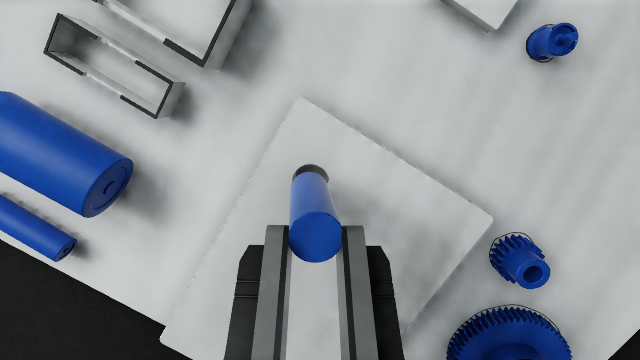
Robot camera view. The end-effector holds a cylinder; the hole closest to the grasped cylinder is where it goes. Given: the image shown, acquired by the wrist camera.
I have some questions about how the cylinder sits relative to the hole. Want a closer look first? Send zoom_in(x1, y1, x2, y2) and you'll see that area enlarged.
zoom_in(250, 160, 370, 280)
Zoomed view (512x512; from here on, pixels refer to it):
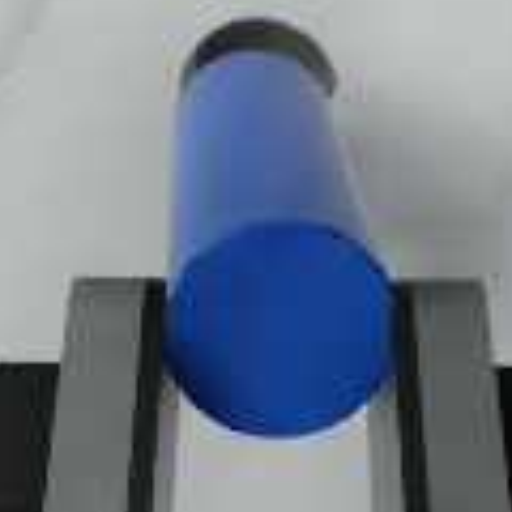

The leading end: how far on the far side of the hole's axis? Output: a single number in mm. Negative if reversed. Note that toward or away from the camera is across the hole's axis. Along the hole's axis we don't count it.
0.0

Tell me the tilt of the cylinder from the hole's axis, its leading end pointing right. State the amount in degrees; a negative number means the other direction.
-6

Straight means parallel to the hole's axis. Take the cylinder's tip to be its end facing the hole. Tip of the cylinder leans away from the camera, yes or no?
Yes
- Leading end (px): (252, 127)
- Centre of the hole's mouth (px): (259, 95)
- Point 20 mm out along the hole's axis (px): (244, 150)
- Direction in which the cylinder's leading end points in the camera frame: [-0.07, -0.25, 0.96]
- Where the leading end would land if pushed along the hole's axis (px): (260, 95)
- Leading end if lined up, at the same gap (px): (250, 127)
